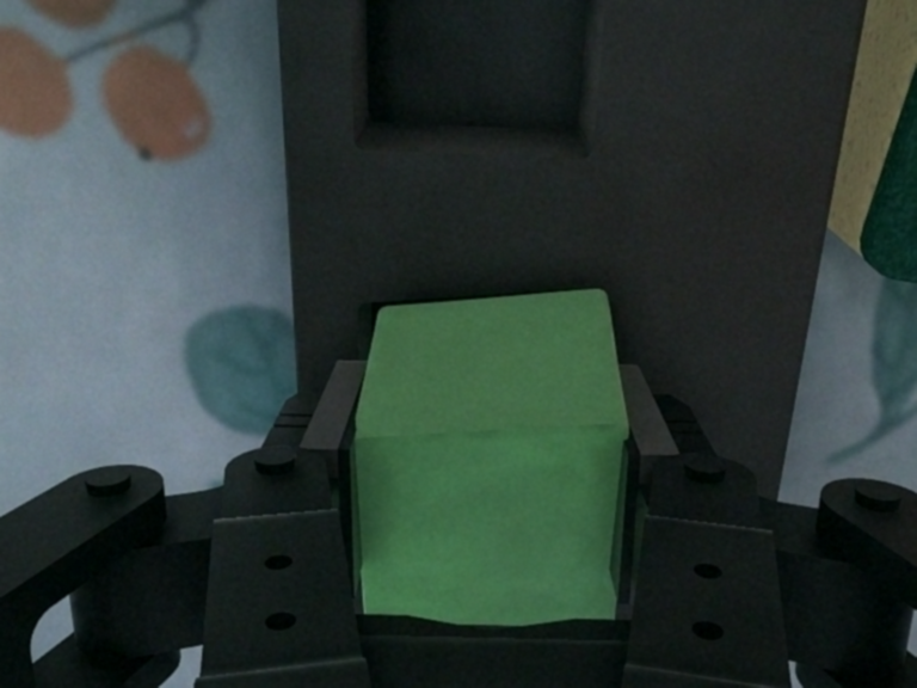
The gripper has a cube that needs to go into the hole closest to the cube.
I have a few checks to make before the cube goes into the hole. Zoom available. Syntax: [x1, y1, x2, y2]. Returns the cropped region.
[250, 110, 730, 590]
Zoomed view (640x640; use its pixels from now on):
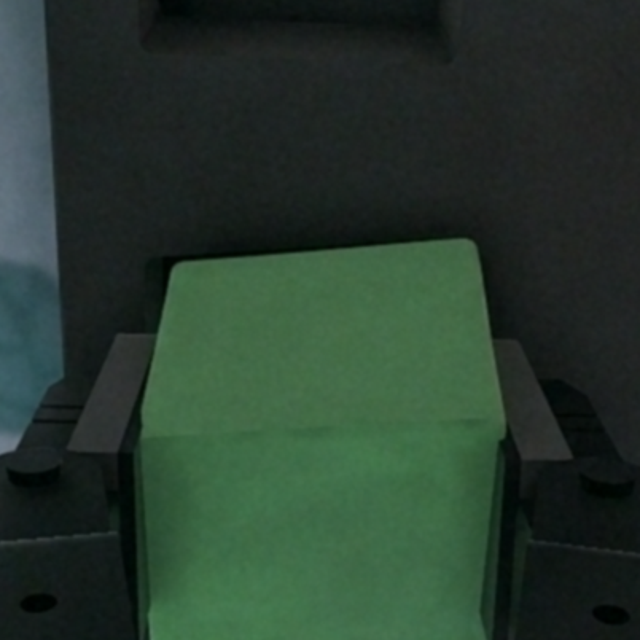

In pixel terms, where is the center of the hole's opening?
[291, 372]

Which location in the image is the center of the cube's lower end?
[321, 365]

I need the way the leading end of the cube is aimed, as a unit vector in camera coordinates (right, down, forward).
[0.02, -0.49, 0.87]

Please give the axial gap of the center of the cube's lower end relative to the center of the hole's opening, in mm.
3.1

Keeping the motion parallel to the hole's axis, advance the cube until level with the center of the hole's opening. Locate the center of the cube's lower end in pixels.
[321, 355]

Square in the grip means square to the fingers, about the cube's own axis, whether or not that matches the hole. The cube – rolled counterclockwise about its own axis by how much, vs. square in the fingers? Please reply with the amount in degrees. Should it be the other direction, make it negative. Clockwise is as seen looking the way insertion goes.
1

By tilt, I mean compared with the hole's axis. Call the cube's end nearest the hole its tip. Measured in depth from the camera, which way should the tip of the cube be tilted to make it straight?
Away from the camera

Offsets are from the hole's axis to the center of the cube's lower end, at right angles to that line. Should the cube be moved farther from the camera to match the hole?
Yes

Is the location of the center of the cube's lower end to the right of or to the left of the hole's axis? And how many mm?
4.0 mm right

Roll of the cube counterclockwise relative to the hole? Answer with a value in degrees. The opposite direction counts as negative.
1

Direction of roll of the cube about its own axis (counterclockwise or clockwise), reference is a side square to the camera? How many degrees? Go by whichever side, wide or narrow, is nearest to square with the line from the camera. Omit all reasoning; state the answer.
1 degree clockwise
